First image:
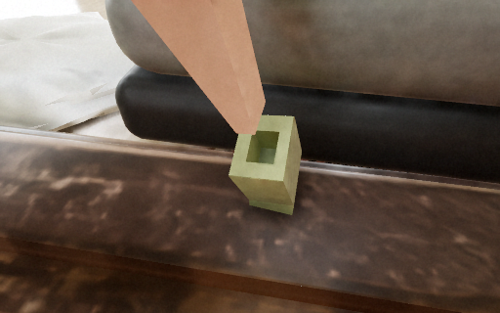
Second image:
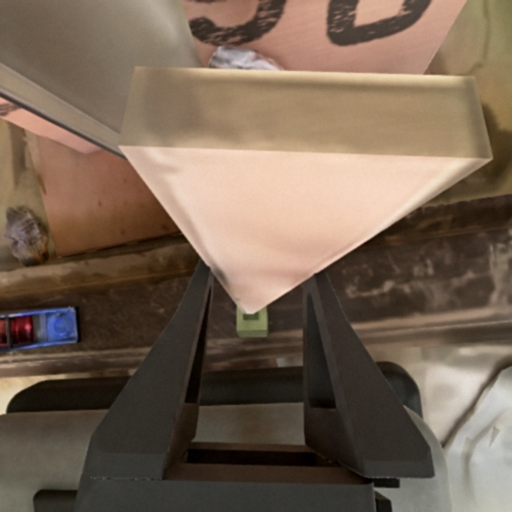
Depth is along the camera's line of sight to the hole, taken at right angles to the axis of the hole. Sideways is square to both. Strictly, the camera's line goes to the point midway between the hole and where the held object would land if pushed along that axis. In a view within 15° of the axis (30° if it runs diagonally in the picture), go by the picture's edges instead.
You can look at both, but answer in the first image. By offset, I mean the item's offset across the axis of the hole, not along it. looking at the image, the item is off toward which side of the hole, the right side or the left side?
the right side

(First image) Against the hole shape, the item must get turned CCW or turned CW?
CCW

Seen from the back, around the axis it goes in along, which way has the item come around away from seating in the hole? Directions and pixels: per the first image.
Clockwise

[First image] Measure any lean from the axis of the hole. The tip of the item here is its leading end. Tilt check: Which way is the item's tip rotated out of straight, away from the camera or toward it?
The tip is rotated 7° toward the camera.

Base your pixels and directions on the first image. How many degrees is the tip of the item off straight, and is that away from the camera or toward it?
7°, toward the camera
